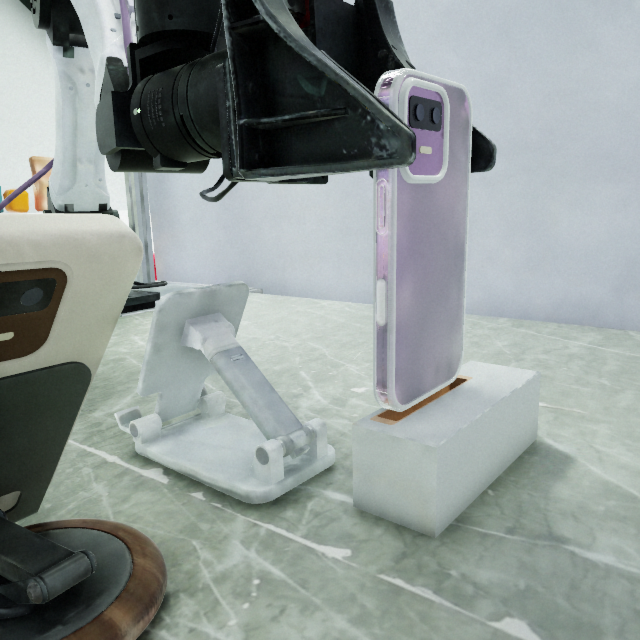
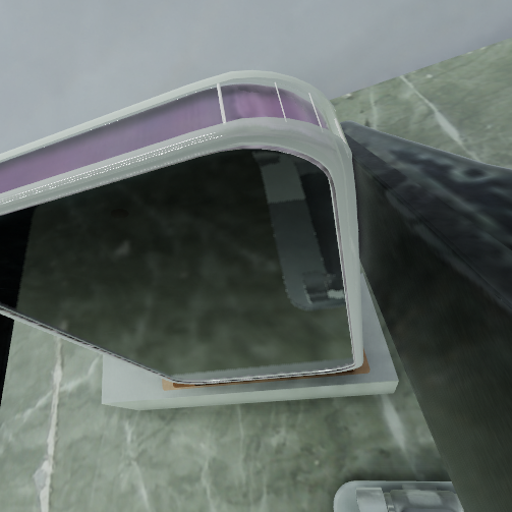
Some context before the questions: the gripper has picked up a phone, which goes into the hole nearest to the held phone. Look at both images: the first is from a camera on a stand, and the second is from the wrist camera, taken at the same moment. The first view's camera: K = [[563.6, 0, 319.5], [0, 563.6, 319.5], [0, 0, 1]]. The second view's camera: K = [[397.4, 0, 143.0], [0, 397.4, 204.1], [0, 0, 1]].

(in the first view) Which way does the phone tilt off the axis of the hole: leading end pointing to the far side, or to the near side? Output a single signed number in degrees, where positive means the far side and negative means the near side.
1

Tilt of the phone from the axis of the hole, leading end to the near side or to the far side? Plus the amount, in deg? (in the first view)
Far side, 1°

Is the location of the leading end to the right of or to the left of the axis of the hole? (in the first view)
Left

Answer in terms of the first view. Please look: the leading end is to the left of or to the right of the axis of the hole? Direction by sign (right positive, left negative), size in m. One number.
-0.002

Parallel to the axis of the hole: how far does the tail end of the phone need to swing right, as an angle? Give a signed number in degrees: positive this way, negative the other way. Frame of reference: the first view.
0

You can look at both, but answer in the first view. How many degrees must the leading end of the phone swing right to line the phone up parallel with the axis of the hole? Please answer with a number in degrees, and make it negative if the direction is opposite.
0

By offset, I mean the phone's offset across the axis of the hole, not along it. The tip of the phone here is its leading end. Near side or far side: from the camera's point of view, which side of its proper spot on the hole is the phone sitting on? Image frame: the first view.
Near side

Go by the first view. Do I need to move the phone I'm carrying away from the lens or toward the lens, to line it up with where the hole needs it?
I need to move it away from the lens.
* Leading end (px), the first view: (421, 394)
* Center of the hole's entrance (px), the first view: (426, 396)
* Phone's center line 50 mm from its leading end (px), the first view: (423, 298)
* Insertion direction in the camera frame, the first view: [0.02, 0.98, 0.20]
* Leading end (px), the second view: (262, 366)
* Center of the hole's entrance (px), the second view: (254, 366)
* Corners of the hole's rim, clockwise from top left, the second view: (171, 361), (346, 342), (355, 372), (173, 388)
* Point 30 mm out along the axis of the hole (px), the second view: (236, 353)
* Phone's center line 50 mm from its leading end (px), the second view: (232, 339)
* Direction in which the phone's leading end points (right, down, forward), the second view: [0.43, 0.49, 0.76]
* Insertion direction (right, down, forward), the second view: [0.44, 0.47, 0.76]
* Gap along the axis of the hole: 0.002 m
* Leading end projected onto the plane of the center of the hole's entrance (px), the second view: (263, 367)
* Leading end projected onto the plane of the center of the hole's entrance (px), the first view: (421, 398)
